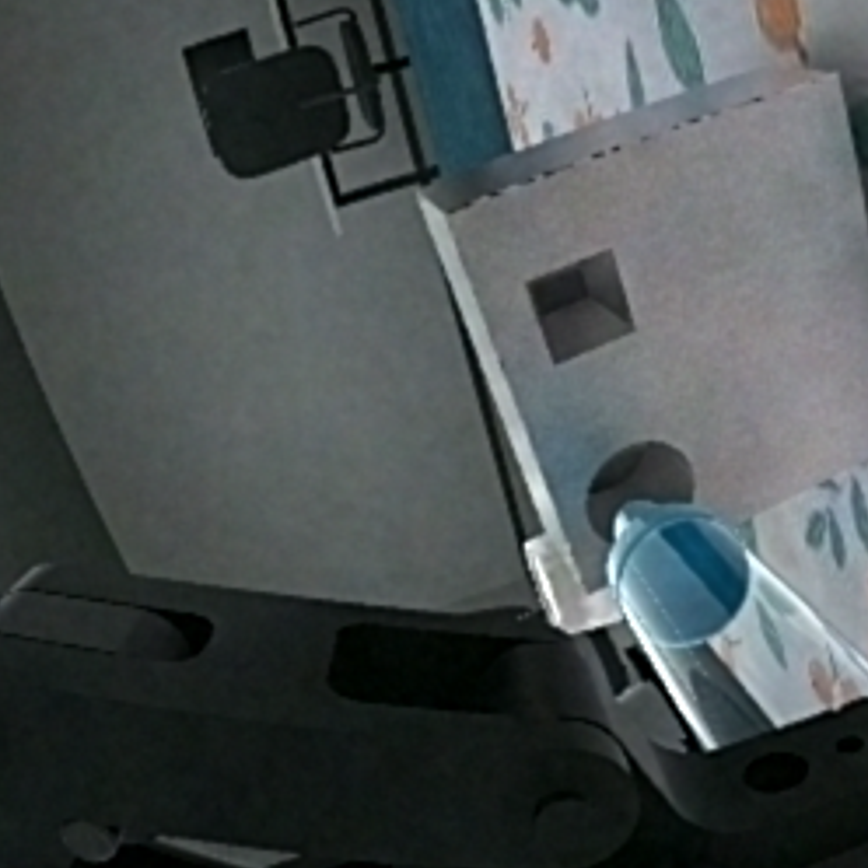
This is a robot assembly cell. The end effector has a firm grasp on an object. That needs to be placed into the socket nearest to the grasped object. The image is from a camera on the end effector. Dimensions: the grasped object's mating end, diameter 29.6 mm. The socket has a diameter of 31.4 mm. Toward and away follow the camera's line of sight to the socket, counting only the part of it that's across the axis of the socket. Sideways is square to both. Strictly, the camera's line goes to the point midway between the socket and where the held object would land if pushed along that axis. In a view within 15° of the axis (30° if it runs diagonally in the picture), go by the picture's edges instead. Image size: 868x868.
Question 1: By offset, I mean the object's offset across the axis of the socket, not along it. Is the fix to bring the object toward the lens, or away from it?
Toward the lens, 4.3 mm.
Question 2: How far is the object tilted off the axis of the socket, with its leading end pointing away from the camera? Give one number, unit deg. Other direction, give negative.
+15
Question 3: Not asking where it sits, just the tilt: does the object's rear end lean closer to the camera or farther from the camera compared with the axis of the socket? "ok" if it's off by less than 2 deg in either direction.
closer
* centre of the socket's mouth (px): (641, 495)
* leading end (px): (636, 522)
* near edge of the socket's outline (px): (609, 457)
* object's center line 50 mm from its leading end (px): (692, 591)
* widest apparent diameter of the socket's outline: 118 px
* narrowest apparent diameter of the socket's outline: 95 px
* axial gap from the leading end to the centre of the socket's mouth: 1.8 mm
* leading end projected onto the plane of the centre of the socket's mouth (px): (634, 519)
